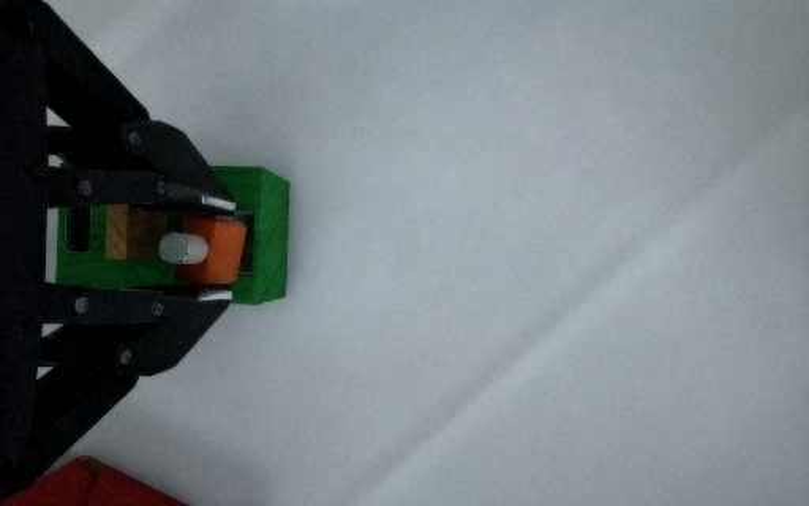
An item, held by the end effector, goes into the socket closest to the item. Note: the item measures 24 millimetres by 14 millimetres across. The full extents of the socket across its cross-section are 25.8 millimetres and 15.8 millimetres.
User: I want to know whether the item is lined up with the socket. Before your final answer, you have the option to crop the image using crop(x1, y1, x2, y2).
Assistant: crop(120, 180, 280, 340)
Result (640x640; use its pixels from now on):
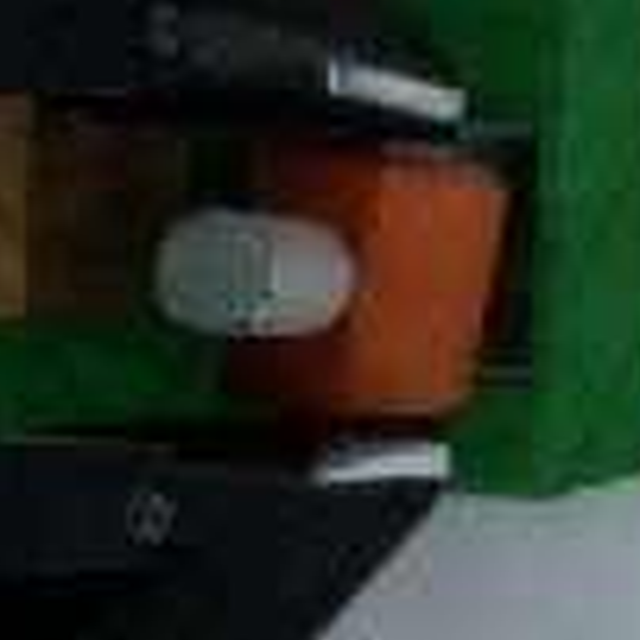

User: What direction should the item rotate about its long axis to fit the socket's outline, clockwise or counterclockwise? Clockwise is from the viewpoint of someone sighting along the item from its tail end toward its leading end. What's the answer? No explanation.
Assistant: Counterclockwise

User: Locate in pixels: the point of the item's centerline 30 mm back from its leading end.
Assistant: (257, 274)

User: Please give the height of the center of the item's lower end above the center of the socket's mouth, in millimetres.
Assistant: 4 mm

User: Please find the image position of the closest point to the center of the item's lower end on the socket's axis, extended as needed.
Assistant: (432, 246)

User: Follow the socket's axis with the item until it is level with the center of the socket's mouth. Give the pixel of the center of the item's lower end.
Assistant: (447, 282)

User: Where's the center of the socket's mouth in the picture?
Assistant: (450, 248)

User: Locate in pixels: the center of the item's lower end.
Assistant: (428, 281)

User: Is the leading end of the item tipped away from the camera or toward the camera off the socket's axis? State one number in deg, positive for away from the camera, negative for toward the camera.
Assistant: 0

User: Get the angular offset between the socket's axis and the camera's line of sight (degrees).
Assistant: 25°

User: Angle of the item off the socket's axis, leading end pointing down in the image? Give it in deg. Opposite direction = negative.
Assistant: 0

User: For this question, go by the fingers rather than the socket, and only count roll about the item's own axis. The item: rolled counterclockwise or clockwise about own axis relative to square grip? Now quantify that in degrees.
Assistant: Clockwise, 10°
